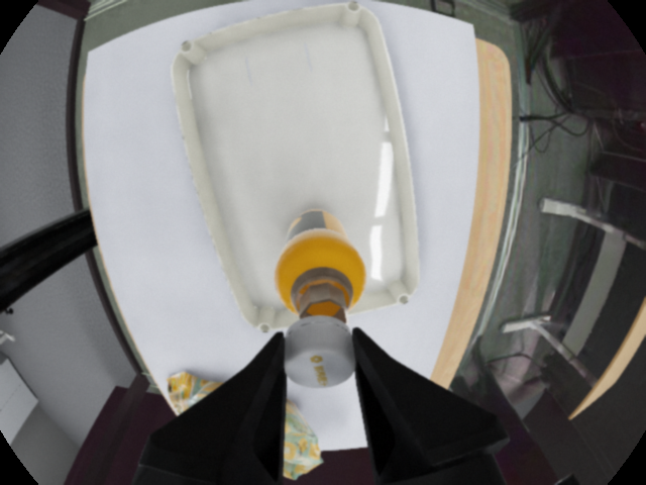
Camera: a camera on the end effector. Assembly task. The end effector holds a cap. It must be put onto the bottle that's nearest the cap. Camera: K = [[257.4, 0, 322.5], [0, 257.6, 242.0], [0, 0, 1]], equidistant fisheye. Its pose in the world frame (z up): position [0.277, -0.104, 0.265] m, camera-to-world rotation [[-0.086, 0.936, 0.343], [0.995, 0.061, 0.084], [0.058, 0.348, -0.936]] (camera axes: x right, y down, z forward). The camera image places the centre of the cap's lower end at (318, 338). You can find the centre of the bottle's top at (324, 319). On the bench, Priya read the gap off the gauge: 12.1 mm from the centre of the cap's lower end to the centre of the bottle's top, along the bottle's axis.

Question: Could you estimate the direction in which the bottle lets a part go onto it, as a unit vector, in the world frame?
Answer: [0.00, 0.00, -1.00]

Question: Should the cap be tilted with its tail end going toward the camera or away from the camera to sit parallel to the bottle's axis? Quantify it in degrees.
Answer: Toward, 7.2 degrees

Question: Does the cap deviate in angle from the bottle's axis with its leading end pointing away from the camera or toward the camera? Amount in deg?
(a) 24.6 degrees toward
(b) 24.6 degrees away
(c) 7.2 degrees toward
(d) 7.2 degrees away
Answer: c

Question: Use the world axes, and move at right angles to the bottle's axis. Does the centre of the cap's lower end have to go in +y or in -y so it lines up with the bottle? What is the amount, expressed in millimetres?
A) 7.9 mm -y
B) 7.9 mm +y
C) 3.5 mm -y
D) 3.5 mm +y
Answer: D

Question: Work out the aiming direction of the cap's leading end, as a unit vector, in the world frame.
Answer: [-0.13, -0.01, -0.99]

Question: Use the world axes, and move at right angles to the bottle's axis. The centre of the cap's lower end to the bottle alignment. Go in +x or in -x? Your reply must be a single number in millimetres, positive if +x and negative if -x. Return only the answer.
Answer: -2.2

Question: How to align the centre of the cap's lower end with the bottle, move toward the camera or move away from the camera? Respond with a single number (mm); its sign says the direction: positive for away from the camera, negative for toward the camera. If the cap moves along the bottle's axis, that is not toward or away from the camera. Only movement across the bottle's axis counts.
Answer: -1.7

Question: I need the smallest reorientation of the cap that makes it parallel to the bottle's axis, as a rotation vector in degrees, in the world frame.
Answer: [0, -7, 0]

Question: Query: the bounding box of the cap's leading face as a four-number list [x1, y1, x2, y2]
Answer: [284, 315, 351, 358]

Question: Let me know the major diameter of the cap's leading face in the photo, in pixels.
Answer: 67 px

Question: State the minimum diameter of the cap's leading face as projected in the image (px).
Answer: 43 px

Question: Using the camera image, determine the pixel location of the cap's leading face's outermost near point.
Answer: (316, 315)

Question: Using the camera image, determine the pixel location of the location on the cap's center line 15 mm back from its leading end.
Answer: (319, 364)

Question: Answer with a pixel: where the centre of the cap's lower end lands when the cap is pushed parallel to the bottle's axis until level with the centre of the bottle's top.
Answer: (317, 322)

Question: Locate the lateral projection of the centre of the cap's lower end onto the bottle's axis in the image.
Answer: (326, 335)
